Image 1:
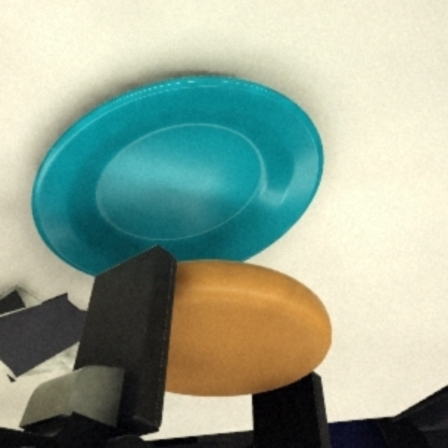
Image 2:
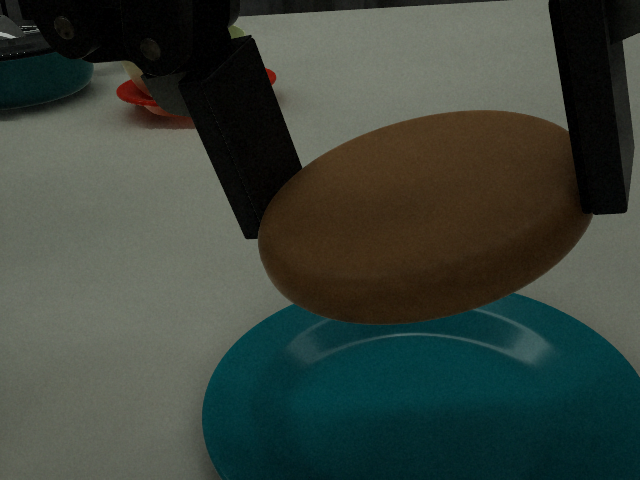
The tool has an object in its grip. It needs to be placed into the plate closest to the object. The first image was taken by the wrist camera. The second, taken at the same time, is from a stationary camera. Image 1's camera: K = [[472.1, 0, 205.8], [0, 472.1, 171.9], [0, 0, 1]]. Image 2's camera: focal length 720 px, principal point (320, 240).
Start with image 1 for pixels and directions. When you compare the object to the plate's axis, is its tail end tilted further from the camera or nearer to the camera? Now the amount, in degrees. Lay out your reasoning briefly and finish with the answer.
Leading end at (212, 320)
10 mm back along its center line: (211, 354)
If it were straight, that would be at (221, 353)
The difference has a component of 0.9 px nearer to the camera
At about 1.46 px/mm, that's 0.9 / 1.46 = 0.6 mm
Its tail end leans asin(0.6 / 10) = 3° that way, so its leading end points further from the camera
Final answer: nearer, 3°

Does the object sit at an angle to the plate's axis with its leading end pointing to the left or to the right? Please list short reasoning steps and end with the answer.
Leading end at (212, 320)
10 mm back along its center line: (211, 354)
If it were straight, that would be at (221, 353)
The difference has a component of 8.9 px to the left
At about 3.65 px/mm, that's 8.9 / 3.65 = 2.4 mm
Its tail end leans asin(2.4 / 10) = 14° that way, so its leading end points to the right
Final answer: right

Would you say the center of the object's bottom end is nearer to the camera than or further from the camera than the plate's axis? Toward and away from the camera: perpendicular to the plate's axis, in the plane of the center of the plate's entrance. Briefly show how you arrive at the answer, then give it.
Image 1: leading end at (212, 320), plate at (185, 202)
Image 2: leading end at (424, 224), plate at (417, 383)
Let g be the gap along the axis, d the offset away from image 1's camera, and s the offset to the right in image 1
s ≈ -1.7 mm
In image 1 it looks 35.1 mm out along the axis: 0.77 g + 0.64 d = 35.1
In image 2 it looks 31.4 mm out along the axis: 0.8 g - 0.44 d + 0.41 s = 31.4
Solving: g = 42.3 mm, d = 4.0 mm
Final answer: further
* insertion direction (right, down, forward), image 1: [-0.23, -0.70, 0.68]
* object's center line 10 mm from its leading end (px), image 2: (413, 181)
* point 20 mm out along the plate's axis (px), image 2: (417, 309)
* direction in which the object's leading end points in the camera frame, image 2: [0.29, 0.82, 0.50]
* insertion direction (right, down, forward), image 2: [0.06, 0.90, 0.44]
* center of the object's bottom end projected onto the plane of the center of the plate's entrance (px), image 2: (423, 394)
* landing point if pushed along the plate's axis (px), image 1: (182, 210)

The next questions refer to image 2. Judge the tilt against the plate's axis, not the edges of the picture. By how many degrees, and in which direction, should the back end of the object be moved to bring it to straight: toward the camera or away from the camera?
7°, away from the camera

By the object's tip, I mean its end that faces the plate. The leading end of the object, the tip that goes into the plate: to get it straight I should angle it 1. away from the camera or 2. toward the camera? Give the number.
2

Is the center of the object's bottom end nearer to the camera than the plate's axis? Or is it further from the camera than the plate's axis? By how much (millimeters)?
nearer, 4.0 mm

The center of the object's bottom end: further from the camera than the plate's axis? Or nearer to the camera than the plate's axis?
nearer
